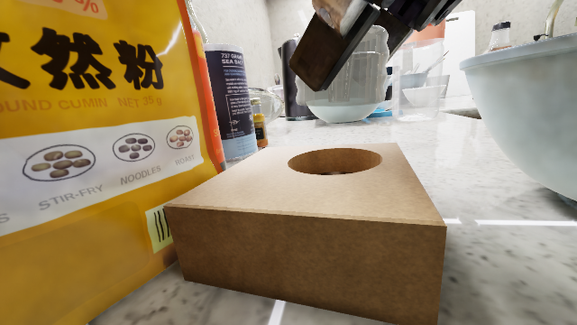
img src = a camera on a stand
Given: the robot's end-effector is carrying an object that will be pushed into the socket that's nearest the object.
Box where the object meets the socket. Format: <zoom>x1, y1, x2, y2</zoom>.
<zoom>250, 30, 420, 200</zoom>
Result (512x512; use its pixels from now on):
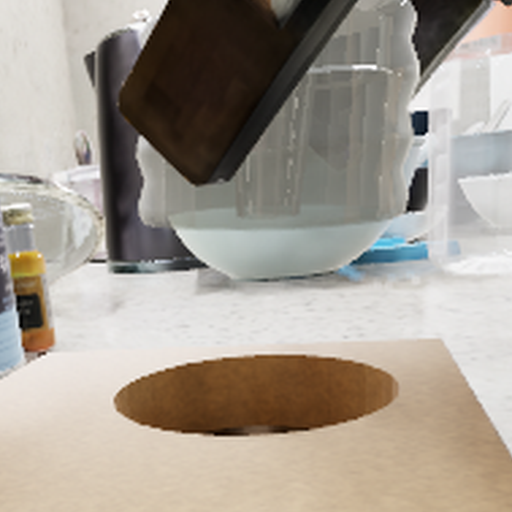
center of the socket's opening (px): x=250, y=387
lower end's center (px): x=267, y=217
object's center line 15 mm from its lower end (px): x=269, y=133
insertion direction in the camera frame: [0.11, 0.96, 0.27]
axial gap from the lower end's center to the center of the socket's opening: 29 mm
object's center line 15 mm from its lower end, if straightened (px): x=263, y=134
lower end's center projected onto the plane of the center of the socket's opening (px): x=273, y=364
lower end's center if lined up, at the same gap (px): x=242, y=223
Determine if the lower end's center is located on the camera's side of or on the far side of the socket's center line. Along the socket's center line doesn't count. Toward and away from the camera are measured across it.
far side
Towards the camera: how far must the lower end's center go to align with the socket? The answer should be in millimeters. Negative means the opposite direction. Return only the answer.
16
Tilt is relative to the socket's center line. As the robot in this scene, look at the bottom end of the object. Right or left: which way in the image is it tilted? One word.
left
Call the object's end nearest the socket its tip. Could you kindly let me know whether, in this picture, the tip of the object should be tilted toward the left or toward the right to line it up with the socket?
The tip should be tilted toward the right.
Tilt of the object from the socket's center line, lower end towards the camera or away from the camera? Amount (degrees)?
away, 3.0°
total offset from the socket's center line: 17 mm
